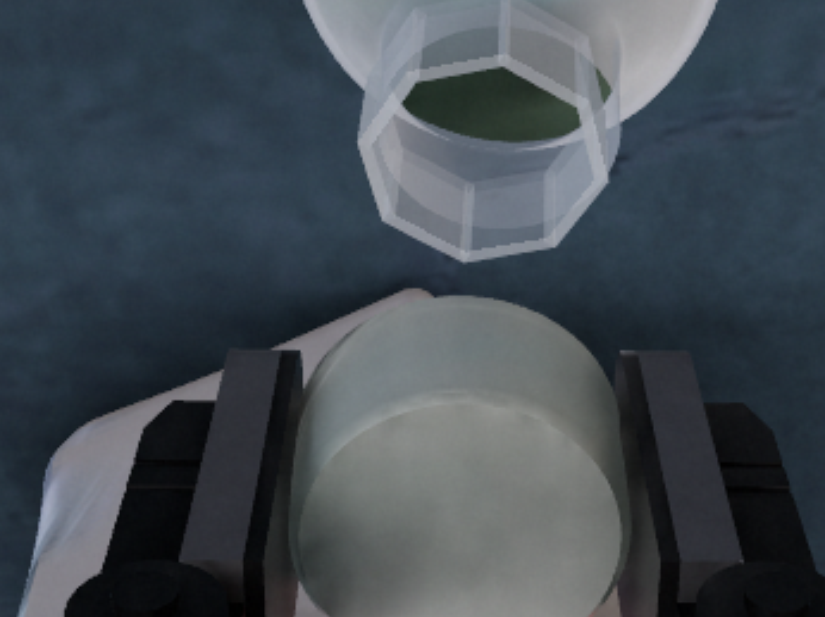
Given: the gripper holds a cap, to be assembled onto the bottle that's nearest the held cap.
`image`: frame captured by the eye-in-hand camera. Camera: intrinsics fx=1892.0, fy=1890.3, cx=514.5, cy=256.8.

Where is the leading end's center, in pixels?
x=458, y=440
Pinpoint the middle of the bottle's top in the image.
x=483, y=162
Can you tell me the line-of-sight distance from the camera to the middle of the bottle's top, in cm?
19.6 cm
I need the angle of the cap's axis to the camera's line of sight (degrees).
32 degrees
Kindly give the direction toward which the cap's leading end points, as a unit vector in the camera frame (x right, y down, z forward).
[-0.04, -0.45, 0.89]
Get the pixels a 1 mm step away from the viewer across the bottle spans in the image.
8.0
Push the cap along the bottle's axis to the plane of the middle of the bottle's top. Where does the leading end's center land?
x=467, y=275
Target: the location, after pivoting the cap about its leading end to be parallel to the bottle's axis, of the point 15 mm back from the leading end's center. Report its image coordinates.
x=451, y=551
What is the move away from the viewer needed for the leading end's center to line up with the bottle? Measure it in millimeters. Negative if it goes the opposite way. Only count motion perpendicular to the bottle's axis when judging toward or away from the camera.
-14.7
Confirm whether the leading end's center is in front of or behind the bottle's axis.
Behind
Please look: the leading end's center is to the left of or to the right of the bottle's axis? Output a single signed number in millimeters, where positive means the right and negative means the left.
-1.0
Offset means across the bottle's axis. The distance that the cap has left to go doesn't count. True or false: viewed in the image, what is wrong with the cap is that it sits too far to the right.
False
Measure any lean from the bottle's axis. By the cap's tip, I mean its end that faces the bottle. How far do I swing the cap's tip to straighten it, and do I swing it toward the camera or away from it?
10°, toward the camera
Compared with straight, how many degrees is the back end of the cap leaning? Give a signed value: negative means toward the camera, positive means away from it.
-10°
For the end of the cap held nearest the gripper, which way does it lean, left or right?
right
